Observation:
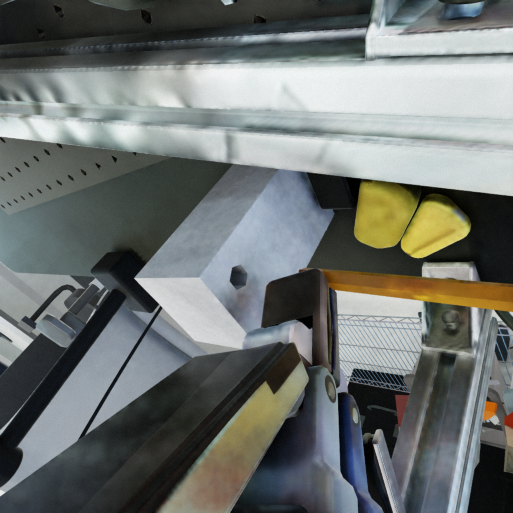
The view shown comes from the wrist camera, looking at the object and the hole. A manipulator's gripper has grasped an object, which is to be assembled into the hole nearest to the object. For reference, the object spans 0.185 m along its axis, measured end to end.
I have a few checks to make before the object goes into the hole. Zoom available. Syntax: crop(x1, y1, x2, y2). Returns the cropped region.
crop(200, 190, 400, 390)
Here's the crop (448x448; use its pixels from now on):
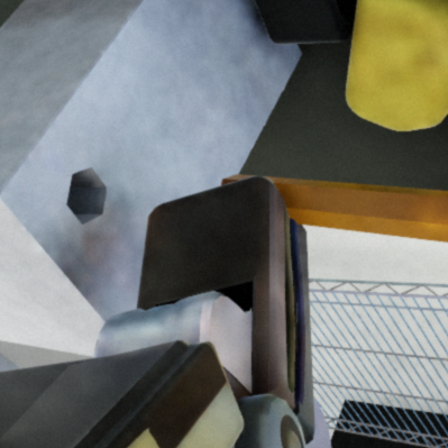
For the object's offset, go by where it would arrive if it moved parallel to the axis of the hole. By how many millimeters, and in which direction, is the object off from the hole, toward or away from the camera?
4.7 mm away from the camera
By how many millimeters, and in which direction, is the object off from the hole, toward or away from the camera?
4.7 mm away from the camera
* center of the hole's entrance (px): (87, 195)
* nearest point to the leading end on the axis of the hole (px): (211, 194)
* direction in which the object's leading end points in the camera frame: [-0.70, -0.04, 0.71]
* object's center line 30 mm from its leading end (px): (395, 210)
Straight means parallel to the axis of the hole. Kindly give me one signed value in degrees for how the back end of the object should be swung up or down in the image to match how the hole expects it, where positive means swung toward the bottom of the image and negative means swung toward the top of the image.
-5°
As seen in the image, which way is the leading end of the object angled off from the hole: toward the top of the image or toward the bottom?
top
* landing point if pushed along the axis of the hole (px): (104, 195)
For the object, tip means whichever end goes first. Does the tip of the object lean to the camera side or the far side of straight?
It leans to the far side, by 3°.
